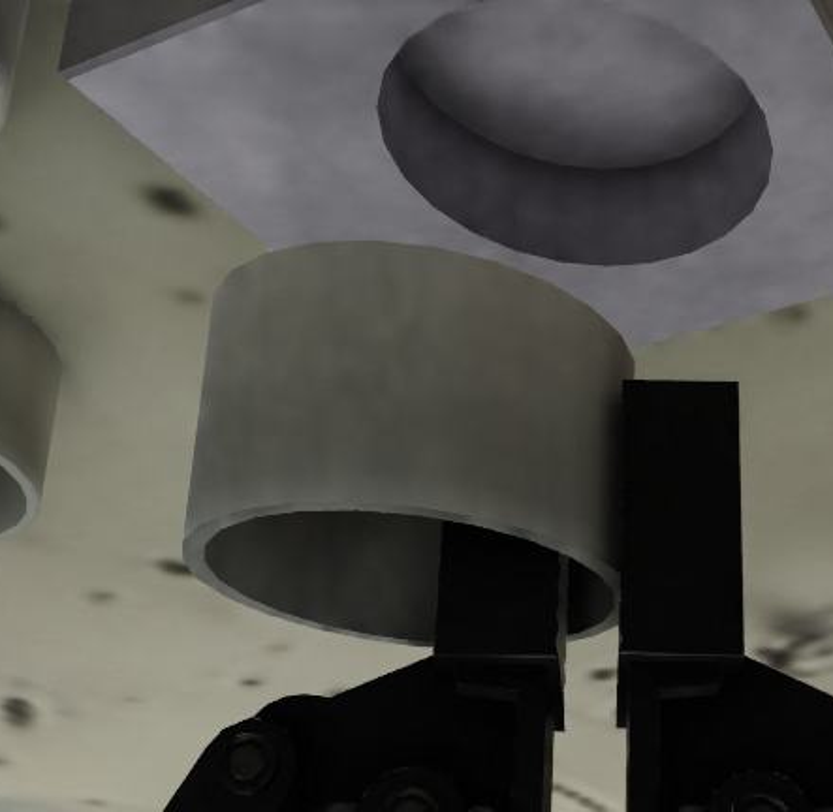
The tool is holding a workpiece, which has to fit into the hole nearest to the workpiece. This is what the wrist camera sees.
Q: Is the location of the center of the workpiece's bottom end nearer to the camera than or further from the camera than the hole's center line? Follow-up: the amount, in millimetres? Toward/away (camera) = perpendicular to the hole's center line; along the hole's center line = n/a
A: Nearer, 0.9 mm

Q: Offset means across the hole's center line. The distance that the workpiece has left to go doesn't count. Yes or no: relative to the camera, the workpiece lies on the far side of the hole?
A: No

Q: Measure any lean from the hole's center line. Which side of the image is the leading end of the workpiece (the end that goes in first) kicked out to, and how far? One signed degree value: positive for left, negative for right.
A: -2°

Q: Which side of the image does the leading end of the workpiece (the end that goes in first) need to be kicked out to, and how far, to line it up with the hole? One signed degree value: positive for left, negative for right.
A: 2°

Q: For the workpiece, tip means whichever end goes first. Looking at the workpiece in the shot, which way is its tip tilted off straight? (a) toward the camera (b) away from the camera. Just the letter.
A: a
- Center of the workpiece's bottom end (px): [431, 350]
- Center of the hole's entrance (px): [579, 146]
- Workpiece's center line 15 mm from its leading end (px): [419, 547]
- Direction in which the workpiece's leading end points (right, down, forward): [0.01, -0.91, 0.40]
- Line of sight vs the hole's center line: 52 degrees
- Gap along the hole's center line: 19.6 mm
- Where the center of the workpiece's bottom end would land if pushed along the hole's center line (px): [438, 137]
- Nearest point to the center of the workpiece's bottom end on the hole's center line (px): [584, 358]
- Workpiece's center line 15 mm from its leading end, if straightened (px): [425, 540]
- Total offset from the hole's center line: 11.2 mm
